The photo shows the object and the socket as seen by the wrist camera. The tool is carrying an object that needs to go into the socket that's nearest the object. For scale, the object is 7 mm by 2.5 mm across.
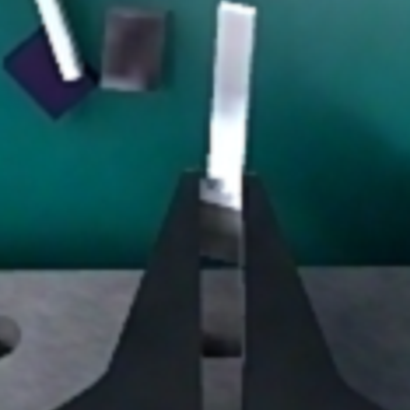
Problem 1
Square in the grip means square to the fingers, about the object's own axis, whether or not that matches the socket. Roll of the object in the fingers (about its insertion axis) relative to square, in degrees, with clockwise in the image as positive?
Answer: 16°

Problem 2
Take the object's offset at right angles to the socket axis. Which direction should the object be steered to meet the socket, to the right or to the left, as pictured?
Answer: It should be steered to the right.

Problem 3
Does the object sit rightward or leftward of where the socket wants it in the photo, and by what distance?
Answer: Leftward, 2.0 mm

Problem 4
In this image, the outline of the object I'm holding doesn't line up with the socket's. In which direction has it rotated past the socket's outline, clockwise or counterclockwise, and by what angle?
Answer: Clockwise, 16°.

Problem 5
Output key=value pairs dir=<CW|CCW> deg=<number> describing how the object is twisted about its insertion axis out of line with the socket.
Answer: dir=CW deg=16

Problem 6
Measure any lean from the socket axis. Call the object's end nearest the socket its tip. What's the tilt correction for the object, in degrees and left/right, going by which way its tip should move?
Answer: 4° right

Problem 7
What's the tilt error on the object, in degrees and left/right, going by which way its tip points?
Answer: 4° left

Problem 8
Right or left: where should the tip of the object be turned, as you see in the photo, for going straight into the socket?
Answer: right
